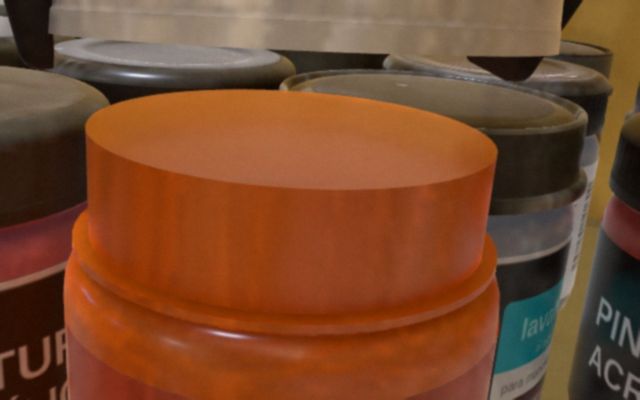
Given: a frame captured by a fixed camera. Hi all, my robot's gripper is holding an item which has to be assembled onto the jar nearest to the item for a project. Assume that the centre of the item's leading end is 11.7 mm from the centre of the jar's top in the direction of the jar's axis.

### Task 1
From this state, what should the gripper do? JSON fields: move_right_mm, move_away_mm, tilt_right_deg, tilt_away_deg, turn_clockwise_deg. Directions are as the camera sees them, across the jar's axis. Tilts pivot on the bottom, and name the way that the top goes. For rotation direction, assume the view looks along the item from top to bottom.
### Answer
{"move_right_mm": -0.6, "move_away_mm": -0.1, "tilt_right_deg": 2, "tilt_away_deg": -5, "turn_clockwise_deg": 0}
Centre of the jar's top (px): (294, 127)
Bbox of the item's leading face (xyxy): [45, 29, 558, 56]
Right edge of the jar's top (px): (494, 140)
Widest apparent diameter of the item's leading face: 513 px
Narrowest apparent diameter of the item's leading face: 16 px
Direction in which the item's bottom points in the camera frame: [-0.04, 0.97, 0.24]
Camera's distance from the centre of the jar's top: 10.2 cm
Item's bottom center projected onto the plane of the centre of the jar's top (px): (298, 127)
